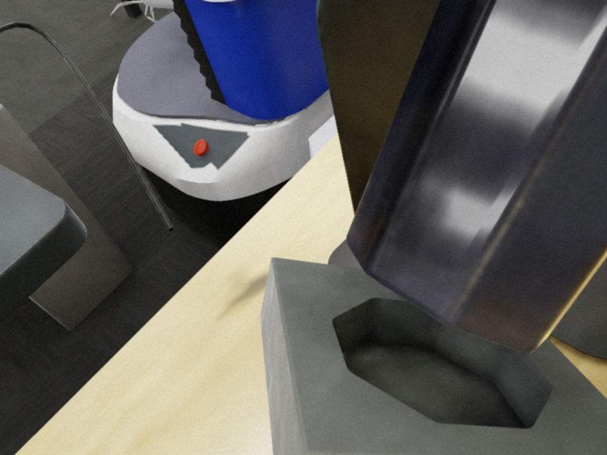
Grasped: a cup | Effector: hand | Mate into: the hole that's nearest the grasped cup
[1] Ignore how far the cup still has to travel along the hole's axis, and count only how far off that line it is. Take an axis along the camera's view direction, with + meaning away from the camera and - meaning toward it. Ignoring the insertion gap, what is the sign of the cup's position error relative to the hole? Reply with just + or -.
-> +
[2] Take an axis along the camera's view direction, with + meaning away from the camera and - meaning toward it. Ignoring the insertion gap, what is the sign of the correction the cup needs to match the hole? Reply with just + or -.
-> -
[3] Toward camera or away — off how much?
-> 1 mm away from the camera.
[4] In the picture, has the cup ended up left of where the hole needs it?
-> Yes
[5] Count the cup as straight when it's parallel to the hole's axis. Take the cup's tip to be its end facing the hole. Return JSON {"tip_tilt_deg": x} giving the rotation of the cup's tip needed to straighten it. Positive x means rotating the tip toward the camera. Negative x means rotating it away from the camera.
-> {"tip_tilt_deg": -9}
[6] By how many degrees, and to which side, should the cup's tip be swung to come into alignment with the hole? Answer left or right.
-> 10 degrees, right
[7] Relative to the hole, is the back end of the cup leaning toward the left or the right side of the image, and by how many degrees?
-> Toward the right side, 10 degrees
